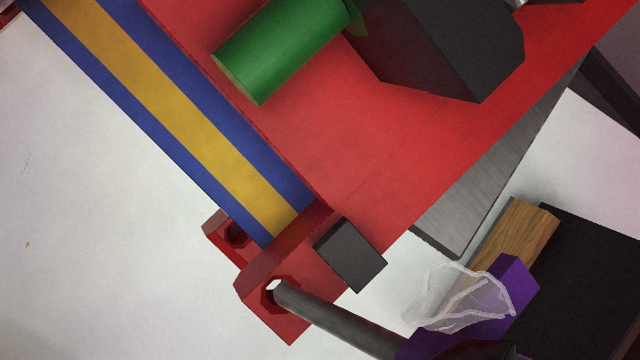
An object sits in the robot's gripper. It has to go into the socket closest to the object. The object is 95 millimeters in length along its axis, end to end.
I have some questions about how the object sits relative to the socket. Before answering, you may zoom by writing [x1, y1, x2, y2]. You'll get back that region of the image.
[200, 230, 320, 350]
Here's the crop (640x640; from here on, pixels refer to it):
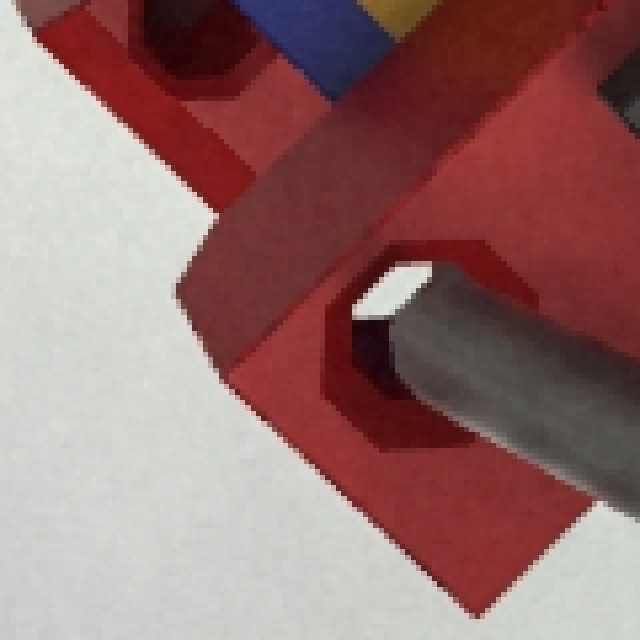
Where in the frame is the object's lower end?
(409, 322)
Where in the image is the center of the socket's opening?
(430, 345)
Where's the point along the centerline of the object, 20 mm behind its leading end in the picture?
(586, 412)
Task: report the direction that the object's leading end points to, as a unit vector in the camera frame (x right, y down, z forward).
[-0.46, -0.07, 0.88]
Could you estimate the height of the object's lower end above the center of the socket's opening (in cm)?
0.18 cm
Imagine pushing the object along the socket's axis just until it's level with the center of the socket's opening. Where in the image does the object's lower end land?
(400, 309)
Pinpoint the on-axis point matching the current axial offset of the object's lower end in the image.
(440, 358)
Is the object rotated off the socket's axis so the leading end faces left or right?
left
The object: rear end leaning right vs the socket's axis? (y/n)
yes
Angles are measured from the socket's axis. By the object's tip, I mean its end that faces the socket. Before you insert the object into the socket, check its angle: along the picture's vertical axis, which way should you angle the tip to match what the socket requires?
Up
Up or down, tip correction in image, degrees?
Up 7°
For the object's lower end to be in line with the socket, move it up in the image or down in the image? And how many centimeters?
down, 0.21 cm
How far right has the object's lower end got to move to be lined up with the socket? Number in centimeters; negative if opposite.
0.16
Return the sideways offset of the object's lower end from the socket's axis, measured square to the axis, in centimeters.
0.26 cm
